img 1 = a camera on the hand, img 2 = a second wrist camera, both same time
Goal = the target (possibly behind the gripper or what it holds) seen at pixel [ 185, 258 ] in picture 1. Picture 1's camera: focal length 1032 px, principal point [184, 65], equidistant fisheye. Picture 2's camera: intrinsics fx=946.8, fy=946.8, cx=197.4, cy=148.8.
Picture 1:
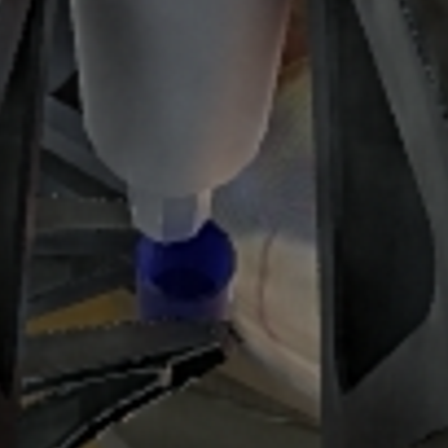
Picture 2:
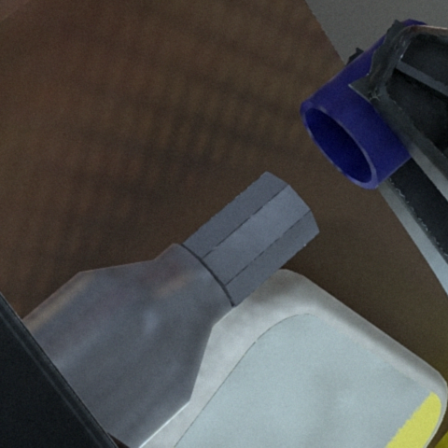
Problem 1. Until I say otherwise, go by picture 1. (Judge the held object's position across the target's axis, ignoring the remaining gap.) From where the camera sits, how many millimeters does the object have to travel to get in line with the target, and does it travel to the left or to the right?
3 mm, to the right

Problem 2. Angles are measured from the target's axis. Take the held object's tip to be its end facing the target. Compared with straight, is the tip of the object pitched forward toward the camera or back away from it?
The tip is pitched back away from the camera.

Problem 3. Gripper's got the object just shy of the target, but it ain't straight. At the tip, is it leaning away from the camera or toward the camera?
Away

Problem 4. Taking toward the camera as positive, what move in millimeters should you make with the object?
4 mm

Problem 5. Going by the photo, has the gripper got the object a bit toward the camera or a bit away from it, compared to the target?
A bit away from the camera, 4 mm.
